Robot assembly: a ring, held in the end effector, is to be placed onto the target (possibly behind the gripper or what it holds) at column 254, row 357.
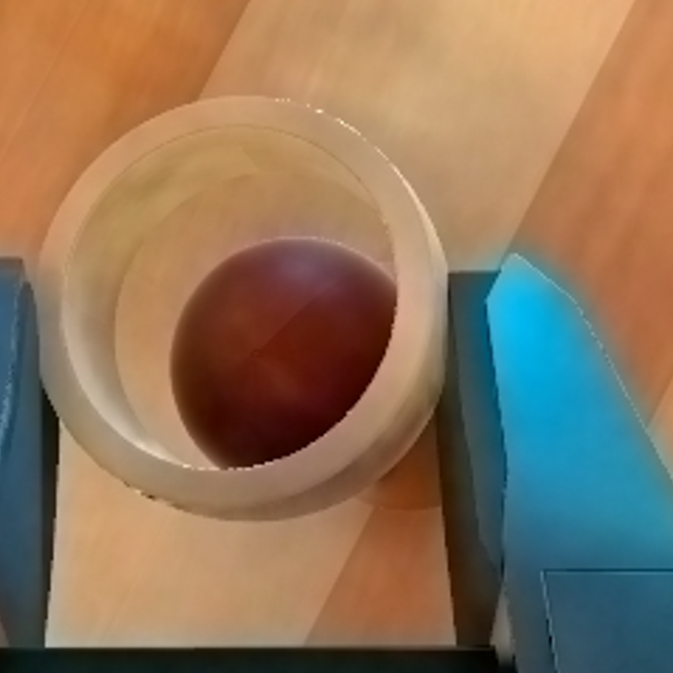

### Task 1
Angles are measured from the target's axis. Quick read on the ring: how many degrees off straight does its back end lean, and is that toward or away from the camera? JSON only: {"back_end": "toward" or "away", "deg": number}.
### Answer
{"back_end": "toward", "deg": 3}
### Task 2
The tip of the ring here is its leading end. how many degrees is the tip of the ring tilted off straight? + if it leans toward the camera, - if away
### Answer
-3°
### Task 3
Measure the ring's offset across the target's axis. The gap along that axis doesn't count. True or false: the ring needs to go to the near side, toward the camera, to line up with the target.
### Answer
False
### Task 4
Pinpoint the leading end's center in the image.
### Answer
(262, 322)
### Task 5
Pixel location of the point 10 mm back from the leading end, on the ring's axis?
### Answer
(238, 302)
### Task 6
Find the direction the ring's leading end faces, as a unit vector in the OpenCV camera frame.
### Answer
[0.28, 0.35, 0.90]
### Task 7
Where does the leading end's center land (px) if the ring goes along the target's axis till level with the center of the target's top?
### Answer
(273, 325)
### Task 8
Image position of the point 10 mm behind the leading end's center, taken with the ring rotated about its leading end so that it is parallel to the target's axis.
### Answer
(231, 314)
